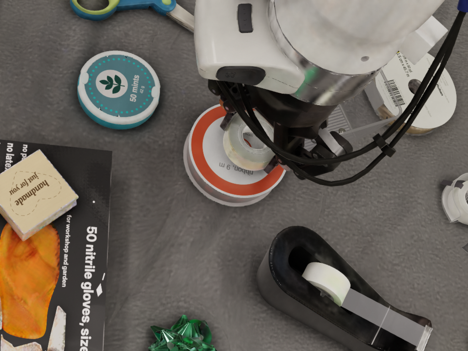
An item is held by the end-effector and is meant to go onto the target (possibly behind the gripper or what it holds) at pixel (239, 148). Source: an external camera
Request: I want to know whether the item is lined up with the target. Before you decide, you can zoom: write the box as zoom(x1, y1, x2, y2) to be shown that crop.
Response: zoom(150, 10, 370, 230)
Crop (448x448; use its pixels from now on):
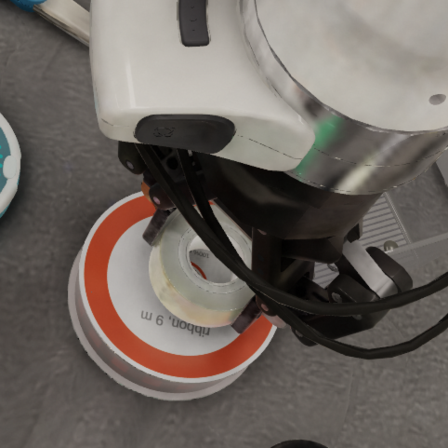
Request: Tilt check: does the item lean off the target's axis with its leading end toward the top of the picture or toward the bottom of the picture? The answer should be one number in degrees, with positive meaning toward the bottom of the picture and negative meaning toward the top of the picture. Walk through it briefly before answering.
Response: Leading end at (207, 276)
10 mm back along its center line: (213, 267)
If it were straight, that would be at (214, 267)
The difference has a component of 0.1 px toward the top of the picture
At about 1.99 px/mm, that's 0.1 / 1.99 = 0.1 mm
Its tail end leans asin(0.1 / 10) = 1° that way, so its leading end points toward the bottom of the picture
Final answer: +1
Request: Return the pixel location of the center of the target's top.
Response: (182, 283)
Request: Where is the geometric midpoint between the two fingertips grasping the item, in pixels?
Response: (203, 274)
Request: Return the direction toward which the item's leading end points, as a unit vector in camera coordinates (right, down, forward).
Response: [-0.27, 0.37, 0.89]
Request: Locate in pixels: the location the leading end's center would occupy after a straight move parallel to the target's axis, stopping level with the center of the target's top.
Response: (199, 287)
